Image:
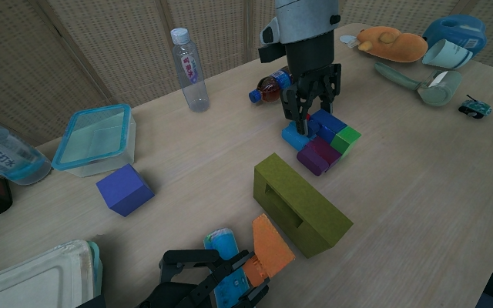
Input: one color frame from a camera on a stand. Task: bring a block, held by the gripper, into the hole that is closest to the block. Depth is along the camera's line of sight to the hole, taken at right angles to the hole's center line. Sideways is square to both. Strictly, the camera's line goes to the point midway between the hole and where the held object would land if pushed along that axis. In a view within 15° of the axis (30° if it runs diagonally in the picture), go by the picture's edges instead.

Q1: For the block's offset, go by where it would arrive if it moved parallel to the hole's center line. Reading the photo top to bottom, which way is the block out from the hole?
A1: Toward the bottom
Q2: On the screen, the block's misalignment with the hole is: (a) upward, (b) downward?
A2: (b) downward
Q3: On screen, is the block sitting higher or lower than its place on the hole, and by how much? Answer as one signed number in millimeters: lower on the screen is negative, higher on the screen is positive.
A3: -23.0 mm
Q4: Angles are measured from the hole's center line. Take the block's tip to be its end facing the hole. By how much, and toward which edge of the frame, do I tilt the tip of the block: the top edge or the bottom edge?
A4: 3° toward the top edge
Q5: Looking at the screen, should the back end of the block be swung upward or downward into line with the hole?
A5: downward
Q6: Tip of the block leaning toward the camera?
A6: Yes
